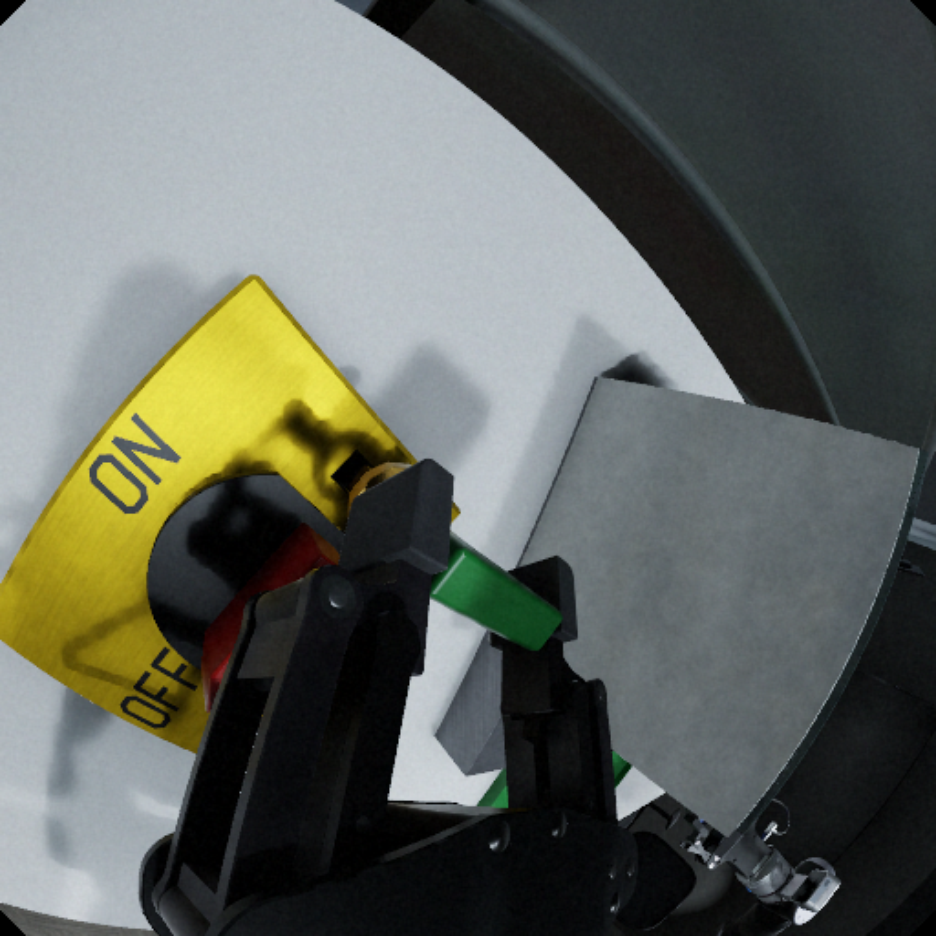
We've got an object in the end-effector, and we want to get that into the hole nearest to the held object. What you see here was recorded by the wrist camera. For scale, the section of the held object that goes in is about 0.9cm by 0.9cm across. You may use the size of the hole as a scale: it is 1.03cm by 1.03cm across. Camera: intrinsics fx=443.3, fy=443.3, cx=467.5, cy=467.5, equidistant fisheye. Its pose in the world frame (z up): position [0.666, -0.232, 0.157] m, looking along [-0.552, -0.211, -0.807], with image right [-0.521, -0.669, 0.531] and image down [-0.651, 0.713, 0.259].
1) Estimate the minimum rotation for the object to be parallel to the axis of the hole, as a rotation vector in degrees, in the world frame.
[1, 0, 0]
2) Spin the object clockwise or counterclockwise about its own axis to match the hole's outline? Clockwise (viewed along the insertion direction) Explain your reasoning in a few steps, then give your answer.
Across its leading end, its midline runs from (356, 491) to (371, 471)
Matched to the hole, that would run from (354, 490) to (372, 472)
So it's rolled about 8° counterclockwise
=> Clockwise
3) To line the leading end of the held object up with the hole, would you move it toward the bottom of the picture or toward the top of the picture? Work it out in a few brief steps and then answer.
Leading end at (363, 481), hole at (355, 475)
Gap along the axis ≈ 0.8 mm
Pushed straight in, it lands at (363, 480)
Its miss has a component of 6.8 px toward the bottom of the picture
Scale that way ≈ 3.04 px/mm
Offset = 6.8 / 3.04 = 2.2 mm
=> Up
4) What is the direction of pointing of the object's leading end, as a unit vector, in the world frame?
[0.00, -0.02, -1.00]
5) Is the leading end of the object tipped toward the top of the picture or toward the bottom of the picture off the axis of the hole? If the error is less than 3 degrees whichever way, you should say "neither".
neither
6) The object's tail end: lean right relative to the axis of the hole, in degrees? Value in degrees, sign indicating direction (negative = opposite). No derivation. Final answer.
-1
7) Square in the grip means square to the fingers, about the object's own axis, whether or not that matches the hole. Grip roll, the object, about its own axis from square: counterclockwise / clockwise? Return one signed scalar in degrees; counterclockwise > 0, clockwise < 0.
-2
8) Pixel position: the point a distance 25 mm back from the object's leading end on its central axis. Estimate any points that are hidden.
(394, 509)
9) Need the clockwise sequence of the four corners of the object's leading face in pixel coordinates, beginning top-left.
(362, 464), (380, 478), (365, 498), (346, 484)
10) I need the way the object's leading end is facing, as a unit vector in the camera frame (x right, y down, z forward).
[-0.52, -0.27, 0.81]
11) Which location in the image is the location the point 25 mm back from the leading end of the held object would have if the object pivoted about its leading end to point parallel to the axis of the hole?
(395, 508)
